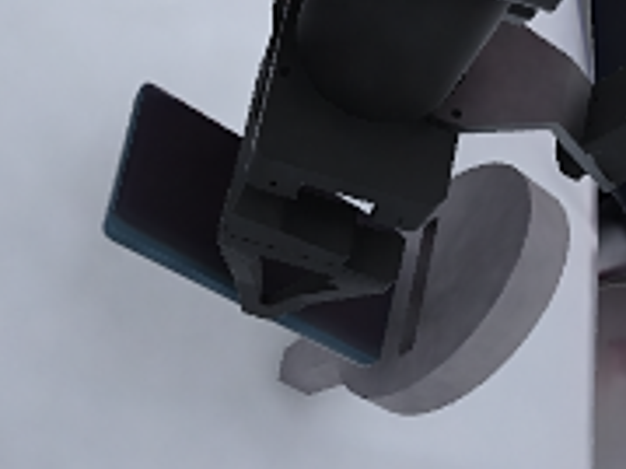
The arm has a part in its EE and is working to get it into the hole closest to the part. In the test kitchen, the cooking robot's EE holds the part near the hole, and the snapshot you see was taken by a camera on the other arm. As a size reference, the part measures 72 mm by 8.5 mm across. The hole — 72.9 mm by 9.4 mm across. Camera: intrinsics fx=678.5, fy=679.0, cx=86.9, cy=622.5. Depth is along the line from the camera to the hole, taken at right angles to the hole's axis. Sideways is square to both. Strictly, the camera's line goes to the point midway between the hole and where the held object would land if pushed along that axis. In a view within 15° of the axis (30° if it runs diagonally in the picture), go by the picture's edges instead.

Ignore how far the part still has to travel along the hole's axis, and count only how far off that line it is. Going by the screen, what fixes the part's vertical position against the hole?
Bring it higher
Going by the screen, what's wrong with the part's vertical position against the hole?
It's low
